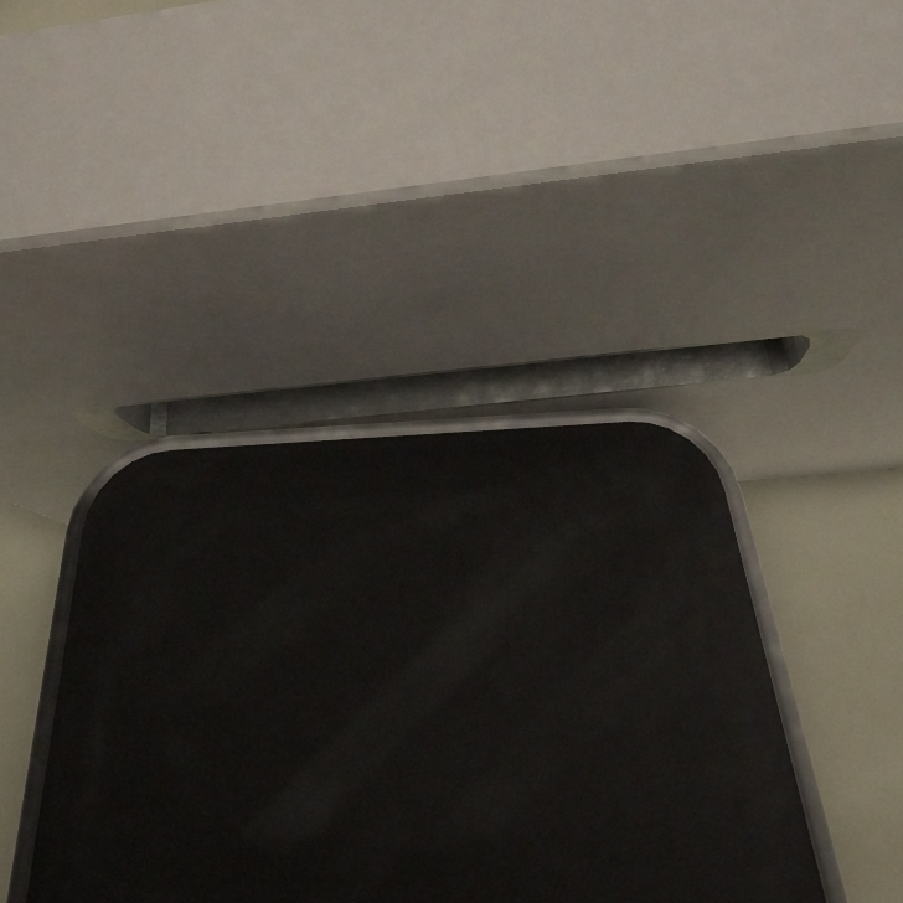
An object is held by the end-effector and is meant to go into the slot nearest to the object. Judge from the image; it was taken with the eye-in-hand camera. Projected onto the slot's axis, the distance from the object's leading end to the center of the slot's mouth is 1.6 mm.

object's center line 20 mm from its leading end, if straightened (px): [408, 604]
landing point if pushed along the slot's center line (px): [400, 420]
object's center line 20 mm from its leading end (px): [408, 600]
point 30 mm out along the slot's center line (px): [470, 678]
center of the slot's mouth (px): [450, 390]
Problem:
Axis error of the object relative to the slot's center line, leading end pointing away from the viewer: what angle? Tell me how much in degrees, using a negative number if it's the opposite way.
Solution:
7
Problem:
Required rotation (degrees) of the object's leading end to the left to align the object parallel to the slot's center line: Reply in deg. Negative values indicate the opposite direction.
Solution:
0
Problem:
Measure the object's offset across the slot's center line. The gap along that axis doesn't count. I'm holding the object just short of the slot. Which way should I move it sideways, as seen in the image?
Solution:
Right.
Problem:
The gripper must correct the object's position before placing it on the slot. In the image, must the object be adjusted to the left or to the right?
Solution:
To the right
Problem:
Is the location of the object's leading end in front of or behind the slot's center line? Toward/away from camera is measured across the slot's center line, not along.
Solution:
behind
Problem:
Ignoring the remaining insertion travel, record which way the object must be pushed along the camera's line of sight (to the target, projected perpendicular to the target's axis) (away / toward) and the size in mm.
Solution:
Toward, 9.5 mm
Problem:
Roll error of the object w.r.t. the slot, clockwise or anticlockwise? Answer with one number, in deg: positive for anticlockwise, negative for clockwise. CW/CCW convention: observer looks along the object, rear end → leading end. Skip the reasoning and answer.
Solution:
-7
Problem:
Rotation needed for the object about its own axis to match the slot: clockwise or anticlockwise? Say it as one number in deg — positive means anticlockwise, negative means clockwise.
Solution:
7
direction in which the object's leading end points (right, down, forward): [-0.05, -0.85, 0.53]
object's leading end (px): [400, 432]
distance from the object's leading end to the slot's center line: 11.3 mm
